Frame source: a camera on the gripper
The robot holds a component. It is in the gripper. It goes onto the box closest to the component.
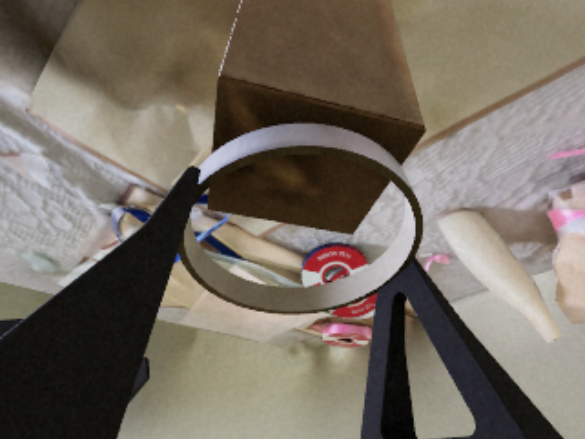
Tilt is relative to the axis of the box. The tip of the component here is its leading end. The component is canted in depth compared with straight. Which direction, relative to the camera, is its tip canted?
Away from the camera
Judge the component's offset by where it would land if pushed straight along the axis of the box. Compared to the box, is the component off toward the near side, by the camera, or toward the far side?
Toward the far side, 11 mm.
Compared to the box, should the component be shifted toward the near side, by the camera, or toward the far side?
Toward the near side, 11 mm.
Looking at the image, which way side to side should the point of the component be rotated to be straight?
Right
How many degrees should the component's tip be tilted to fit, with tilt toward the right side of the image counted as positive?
4.6°
